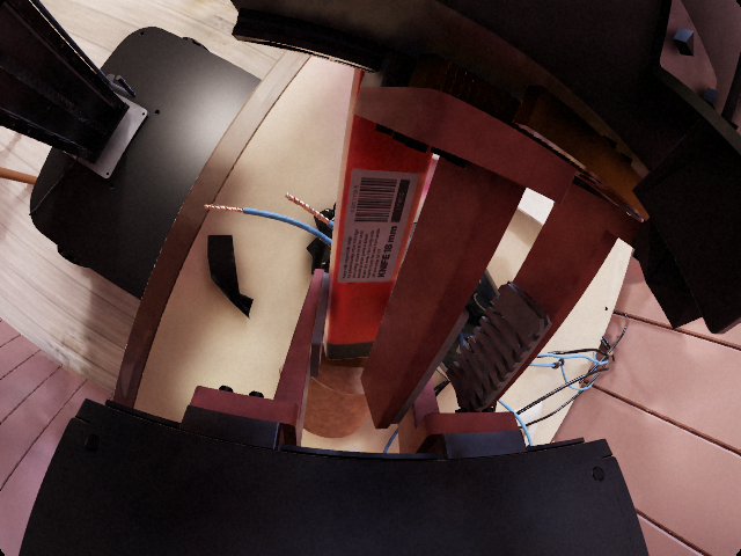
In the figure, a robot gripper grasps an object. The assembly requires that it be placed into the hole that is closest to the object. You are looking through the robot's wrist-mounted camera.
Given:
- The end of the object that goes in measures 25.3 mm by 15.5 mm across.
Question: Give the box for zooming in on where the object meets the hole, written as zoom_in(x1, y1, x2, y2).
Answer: zoom_in(270, 180, 480, 390)
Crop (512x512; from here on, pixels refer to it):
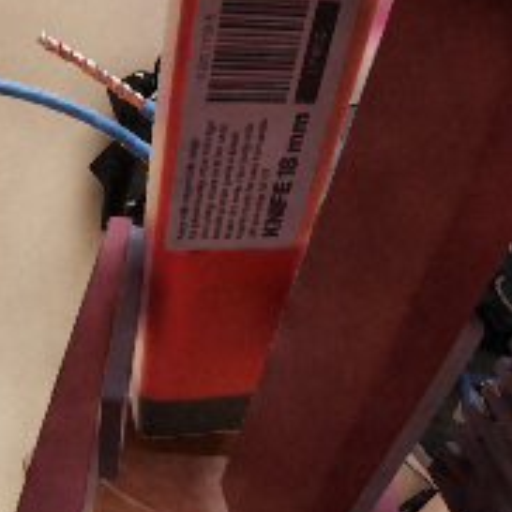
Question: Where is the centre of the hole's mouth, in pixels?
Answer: [186, 427]
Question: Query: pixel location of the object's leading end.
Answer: [189, 409]
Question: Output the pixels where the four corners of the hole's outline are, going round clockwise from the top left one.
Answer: [123, 395], [234, 404], [251, 458], [133, 451]
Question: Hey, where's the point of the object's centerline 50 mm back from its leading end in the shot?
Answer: [223, 240]
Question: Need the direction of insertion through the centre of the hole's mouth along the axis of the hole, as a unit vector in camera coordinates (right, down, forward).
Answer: [-0.32, 0.82, 0.47]
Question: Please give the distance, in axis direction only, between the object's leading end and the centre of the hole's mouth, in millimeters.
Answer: 3.6 mm
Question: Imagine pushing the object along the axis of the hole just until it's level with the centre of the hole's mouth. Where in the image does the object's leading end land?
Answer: [185, 421]
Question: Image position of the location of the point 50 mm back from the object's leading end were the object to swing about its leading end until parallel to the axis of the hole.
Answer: [269, 212]
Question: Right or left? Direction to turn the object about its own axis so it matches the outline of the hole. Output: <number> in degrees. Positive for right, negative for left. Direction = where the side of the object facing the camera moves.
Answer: -2
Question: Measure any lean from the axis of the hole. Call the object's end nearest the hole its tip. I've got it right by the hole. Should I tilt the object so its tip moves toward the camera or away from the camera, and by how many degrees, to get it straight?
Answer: Tip toward the camera, 15°
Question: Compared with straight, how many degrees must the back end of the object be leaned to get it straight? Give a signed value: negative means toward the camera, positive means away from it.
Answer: +15°
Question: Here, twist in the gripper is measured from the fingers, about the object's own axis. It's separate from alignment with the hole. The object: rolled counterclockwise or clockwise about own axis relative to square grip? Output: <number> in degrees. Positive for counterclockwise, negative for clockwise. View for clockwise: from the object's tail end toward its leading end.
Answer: 13
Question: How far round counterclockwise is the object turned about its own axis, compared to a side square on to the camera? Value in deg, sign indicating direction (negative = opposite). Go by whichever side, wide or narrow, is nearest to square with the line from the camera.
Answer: 19
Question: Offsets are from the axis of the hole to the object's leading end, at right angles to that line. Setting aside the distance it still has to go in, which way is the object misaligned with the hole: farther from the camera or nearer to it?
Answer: Farther
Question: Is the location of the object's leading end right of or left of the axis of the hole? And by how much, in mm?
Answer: Left, 0.8 mm
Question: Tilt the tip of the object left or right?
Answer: Left
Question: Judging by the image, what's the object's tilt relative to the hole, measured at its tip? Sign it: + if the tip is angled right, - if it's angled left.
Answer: 6°
